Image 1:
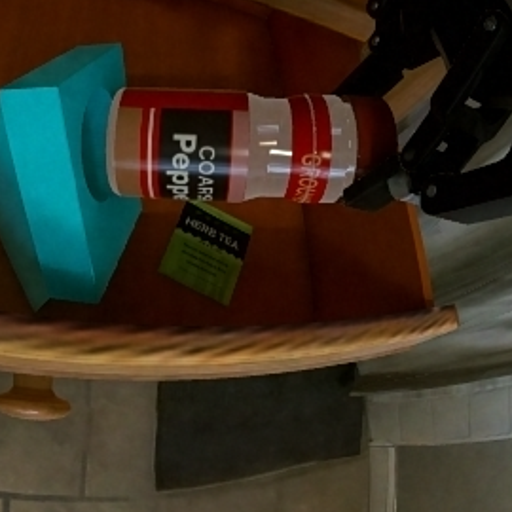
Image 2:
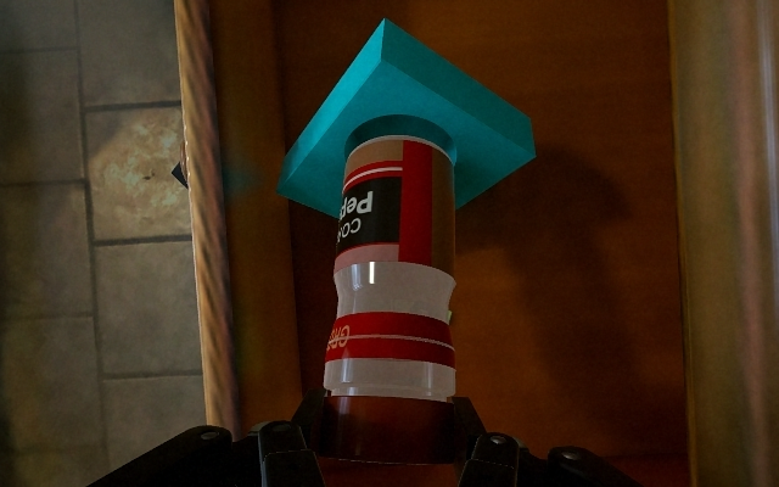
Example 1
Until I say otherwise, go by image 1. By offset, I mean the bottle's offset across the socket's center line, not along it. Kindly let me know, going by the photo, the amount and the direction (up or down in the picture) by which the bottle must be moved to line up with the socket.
Down, 1.8 mm

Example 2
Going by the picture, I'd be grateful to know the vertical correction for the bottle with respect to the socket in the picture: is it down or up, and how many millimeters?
Down, 1.8 mm

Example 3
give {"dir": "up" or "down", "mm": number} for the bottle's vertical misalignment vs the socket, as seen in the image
{"dir": "up", "mm": 1.8}

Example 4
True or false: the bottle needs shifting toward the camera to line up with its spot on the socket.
False

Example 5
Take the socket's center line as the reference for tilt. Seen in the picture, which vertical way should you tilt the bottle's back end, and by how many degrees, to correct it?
Up, 3°

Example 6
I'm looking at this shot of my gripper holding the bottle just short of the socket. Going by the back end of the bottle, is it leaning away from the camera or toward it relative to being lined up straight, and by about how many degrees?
Away from the camera, 6°
